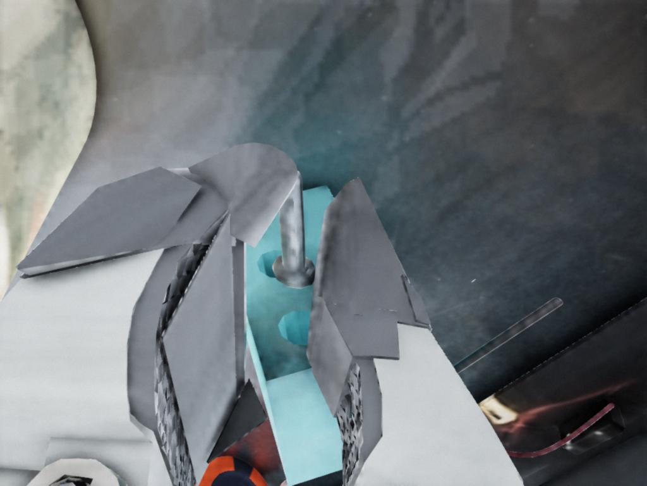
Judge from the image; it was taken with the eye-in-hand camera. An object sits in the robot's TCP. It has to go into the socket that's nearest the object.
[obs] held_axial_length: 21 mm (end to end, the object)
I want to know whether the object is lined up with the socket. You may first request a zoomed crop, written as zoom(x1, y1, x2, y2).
zoom(230, 190, 470, 430)
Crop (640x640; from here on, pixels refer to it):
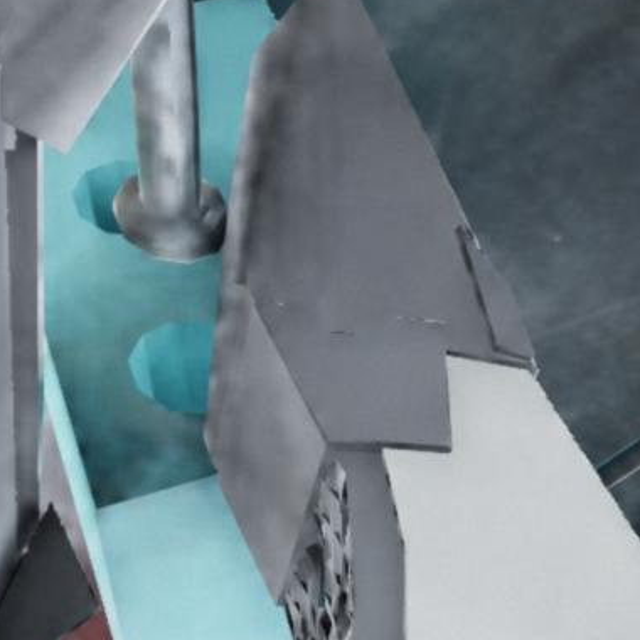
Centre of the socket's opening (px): (193, 366)
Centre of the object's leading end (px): (172, 224)
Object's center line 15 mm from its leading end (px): (161, 41)
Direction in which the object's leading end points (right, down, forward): [0.01, 0.75, 0.66]
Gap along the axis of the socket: 13.6 mm
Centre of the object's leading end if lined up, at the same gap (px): (172, 223)
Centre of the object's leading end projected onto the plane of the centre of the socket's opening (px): (194, 367)
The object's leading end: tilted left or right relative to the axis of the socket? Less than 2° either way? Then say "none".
Left
